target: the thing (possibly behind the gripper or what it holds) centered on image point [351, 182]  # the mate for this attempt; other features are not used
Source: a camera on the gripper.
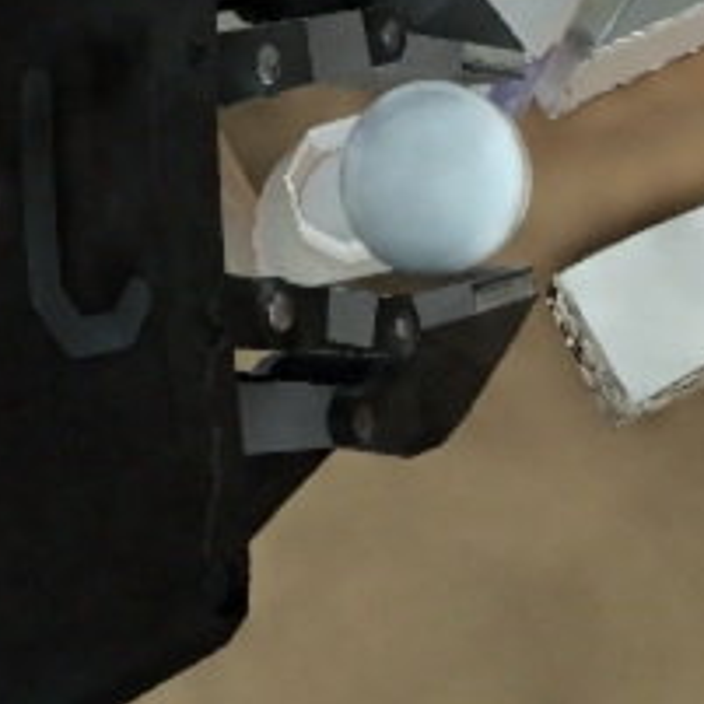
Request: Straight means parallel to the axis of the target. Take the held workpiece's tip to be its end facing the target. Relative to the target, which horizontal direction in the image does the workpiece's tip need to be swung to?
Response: Left

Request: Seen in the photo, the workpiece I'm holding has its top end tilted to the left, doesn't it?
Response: Yes

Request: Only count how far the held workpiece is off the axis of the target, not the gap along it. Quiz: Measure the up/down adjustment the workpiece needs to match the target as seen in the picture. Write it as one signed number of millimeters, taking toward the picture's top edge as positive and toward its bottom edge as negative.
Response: +1.1 mm

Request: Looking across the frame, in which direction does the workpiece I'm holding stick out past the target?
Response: To the right.

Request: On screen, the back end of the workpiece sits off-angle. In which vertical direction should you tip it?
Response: Up

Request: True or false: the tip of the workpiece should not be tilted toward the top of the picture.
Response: True
